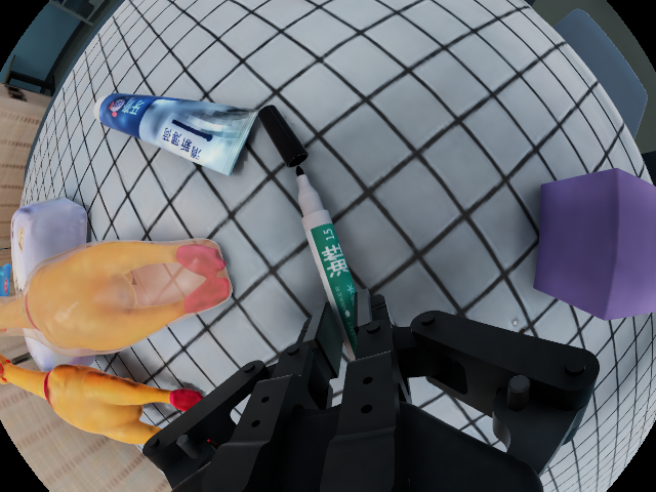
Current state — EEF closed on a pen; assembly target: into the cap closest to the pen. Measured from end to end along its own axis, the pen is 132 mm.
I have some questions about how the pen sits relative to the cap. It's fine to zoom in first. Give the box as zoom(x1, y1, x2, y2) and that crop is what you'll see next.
zoom(240, 130, 350, 240)
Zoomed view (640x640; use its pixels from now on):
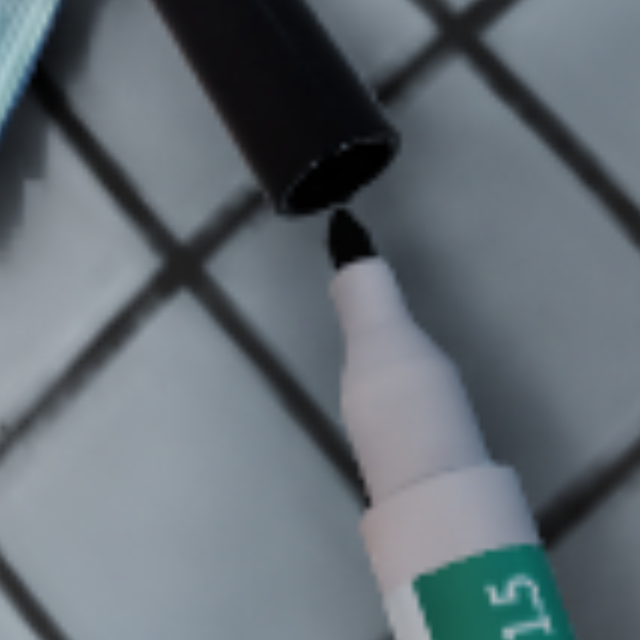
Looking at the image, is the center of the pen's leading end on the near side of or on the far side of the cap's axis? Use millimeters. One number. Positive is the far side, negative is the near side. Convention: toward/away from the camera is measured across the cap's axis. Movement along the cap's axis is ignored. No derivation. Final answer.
-2
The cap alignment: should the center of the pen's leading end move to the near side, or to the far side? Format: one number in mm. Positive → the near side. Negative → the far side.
-2
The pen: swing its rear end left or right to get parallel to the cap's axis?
Right
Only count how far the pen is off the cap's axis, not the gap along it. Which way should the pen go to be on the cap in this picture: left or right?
right
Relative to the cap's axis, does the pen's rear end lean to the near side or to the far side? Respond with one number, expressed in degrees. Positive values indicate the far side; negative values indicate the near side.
-9.4
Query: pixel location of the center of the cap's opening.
[339, 176]
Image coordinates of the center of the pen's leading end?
[338, 213]
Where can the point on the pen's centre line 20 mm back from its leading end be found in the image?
[399, 389]
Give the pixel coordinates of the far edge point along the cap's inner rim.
[350, 193]
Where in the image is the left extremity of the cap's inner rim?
[289, 208]
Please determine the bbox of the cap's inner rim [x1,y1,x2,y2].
[287, 140, 391, 212]
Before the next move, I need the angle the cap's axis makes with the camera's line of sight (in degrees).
69.4
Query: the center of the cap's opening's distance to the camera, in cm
15.3 cm
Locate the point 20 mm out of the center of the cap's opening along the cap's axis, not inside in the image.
[441, 337]
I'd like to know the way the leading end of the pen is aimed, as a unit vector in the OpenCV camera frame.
[-0.33, -0.93, 0.16]
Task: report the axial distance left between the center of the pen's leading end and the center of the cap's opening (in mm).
4
